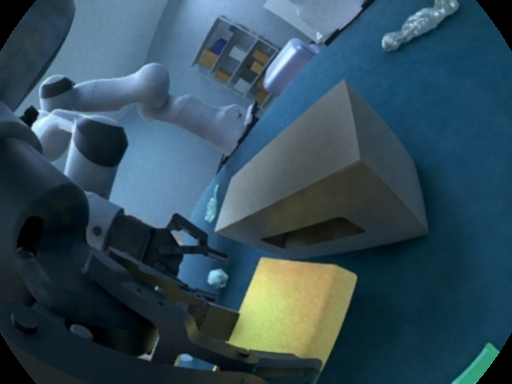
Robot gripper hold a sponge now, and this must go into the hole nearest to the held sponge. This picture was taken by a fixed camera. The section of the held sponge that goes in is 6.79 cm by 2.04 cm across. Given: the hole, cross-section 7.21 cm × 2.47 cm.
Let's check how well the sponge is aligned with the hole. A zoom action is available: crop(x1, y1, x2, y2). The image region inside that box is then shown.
crop(210, 140, 450, 380)
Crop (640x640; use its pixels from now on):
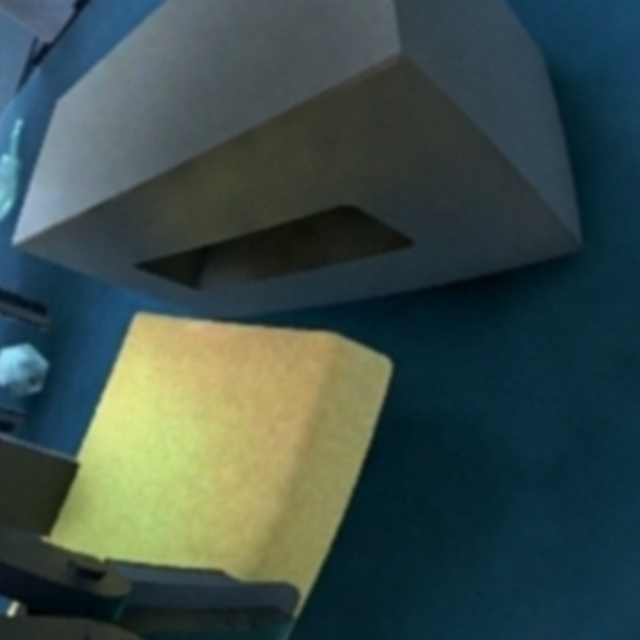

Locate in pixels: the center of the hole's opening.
(255, 259)

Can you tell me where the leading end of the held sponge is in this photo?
(245, 333)

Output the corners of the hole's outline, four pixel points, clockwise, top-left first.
(128, 265), (349, 202), (420, 244), (199, 291)

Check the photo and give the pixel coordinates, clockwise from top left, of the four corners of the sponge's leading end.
(134, 309), (335, 329), (397, 358), (193, 334)

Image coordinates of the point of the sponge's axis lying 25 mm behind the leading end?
(207, 441)

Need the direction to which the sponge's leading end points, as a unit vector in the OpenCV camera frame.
[0.35, -0.85, 0.40]

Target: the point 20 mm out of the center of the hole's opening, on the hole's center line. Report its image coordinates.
(243, 344)

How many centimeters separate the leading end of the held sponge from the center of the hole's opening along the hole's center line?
1.74 cm

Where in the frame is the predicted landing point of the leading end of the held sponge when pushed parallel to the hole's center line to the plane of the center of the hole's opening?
(256, 259)

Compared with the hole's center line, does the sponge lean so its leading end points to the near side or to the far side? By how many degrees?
near side, 2.6°

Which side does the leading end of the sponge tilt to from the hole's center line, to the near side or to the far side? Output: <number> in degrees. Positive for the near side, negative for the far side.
2.6

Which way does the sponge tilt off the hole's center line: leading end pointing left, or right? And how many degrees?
right, 9.2°

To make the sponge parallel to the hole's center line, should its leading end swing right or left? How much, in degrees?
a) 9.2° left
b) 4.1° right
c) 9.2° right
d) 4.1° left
a
